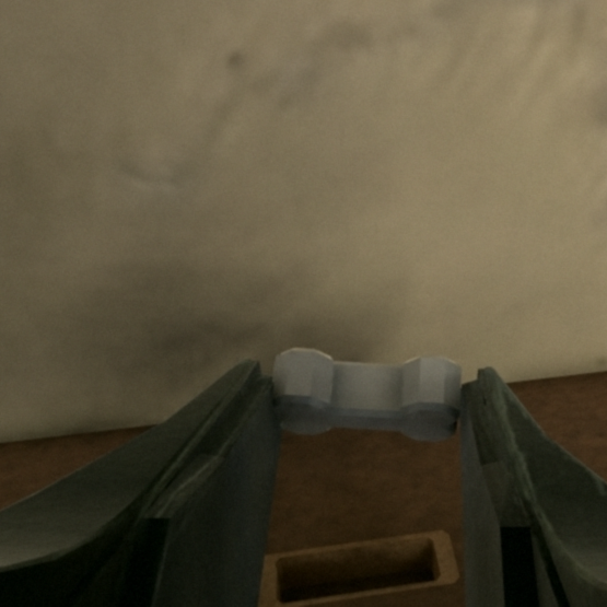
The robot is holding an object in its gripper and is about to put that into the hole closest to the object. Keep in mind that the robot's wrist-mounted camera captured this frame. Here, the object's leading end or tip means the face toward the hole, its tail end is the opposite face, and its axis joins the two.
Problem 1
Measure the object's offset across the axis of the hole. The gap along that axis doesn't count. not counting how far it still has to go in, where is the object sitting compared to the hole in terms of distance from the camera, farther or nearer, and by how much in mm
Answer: farther, 6.2 mm

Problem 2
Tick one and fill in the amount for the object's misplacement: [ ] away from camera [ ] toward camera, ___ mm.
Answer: Away from camera, 6.2 mm

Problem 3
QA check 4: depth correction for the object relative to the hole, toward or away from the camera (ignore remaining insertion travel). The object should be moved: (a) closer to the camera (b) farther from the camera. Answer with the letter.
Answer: a

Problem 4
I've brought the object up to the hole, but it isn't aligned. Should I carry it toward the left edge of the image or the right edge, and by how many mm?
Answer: The left edge, 4.0 mm

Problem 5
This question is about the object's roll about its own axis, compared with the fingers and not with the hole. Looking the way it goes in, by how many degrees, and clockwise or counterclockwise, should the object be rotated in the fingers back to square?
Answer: It should be rotated 2° counterclockwise back to square.

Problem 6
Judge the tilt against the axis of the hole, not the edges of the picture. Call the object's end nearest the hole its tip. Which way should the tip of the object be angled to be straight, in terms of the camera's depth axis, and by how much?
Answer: Toward the camera, 26°

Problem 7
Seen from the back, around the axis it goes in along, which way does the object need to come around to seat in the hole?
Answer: Counterclockwise

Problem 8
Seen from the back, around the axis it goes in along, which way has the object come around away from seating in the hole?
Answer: Clockwise

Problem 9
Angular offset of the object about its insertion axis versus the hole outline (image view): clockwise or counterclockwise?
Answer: clockwise
